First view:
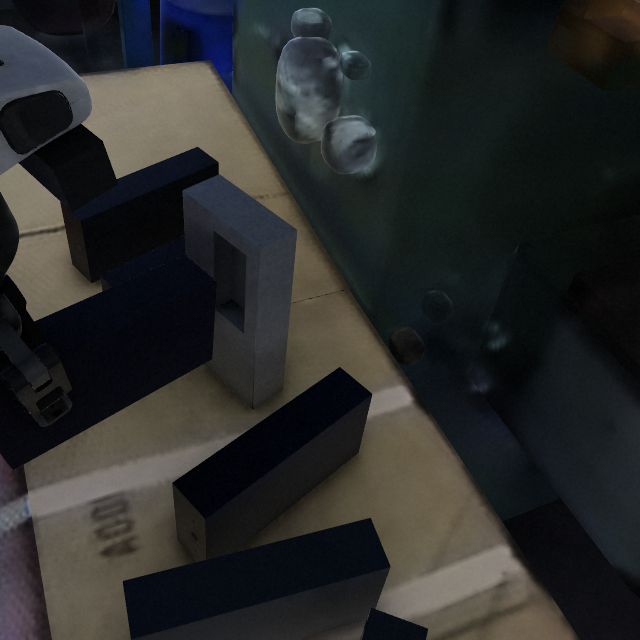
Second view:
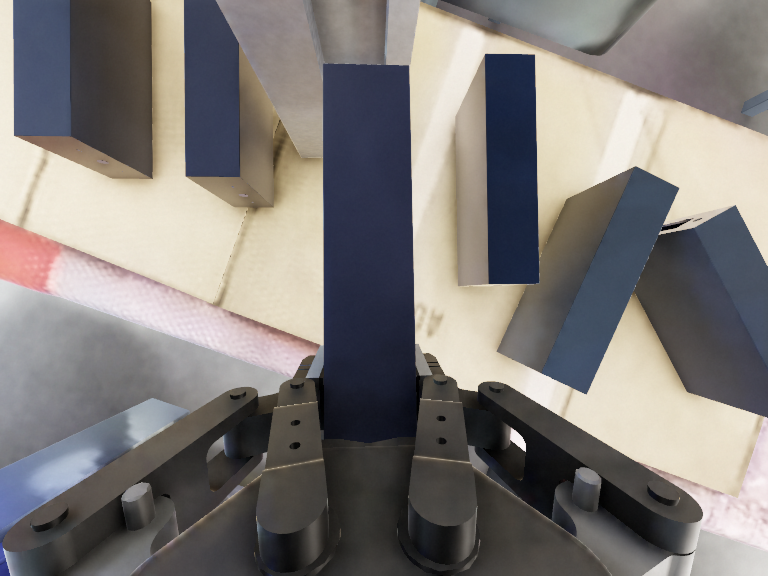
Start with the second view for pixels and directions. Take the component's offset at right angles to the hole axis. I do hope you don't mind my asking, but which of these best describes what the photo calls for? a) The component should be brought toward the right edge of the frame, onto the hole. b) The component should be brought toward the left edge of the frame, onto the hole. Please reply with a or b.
b

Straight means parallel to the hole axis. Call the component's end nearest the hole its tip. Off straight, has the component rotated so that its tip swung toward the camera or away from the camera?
Away from the camera

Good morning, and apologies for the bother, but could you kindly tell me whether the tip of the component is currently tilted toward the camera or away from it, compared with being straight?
Away

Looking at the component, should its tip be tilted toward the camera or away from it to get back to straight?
toward
